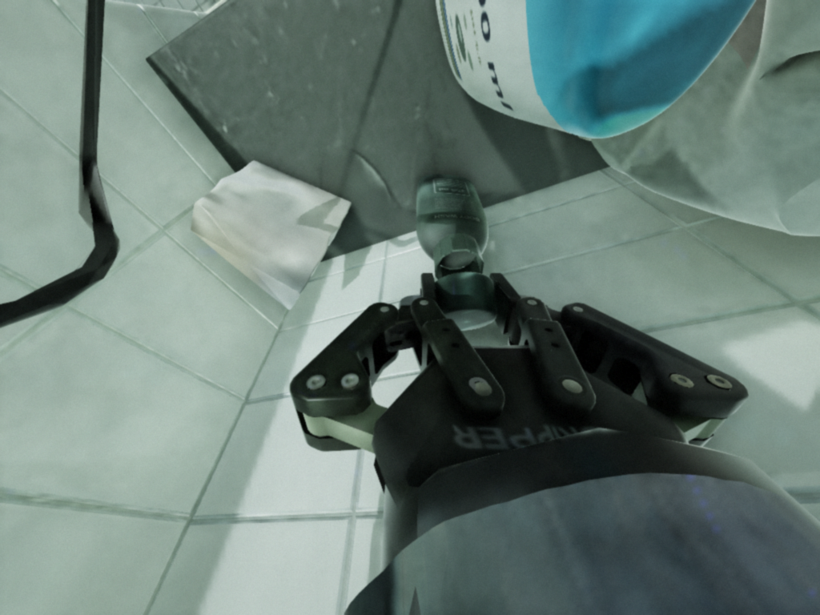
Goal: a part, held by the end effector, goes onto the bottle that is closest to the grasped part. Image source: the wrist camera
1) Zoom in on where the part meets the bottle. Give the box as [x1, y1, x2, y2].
[370, 230, 490, 350]
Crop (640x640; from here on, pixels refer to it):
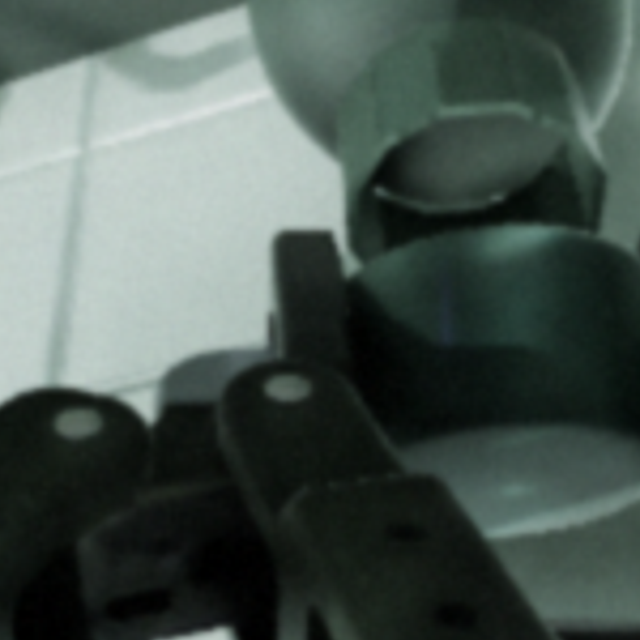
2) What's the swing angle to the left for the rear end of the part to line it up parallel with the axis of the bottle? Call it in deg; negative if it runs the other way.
-4
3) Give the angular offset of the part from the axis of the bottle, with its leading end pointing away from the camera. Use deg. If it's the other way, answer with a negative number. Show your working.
Leading end at x=488, y=299
20 mm back along its center line: x=504, y=457
If it were straight, that would be at x=512, y=423
The difference has a component of 39.1 px further from the camera
At about 6.22 px/mm, that's 39.1 / 6.22 = 6.3 mm
Its rear end leans asin(6.3 / 20) = 18° that way, so its leading end points nearer to the camera
=> -18
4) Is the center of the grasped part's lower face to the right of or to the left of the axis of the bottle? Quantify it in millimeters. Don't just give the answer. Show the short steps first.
Leading end at x=488, y=299, bottle at x=473, y=212
Gap along the axis ≈ 18.6 mm
Pushed straight on, it lands at x=469, y=202
Its miss has a component of 2.6 px to the left
Scale that way ≈ 8.11 px/mm
Offset = 2.6 / 8.11 = 0.3 mm
=> 0.3 mm left
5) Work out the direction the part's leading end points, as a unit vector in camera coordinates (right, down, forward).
[0.00, -0.90, 0.43]
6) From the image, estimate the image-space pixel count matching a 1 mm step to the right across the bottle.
8.1
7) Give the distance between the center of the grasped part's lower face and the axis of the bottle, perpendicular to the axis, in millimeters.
1.8
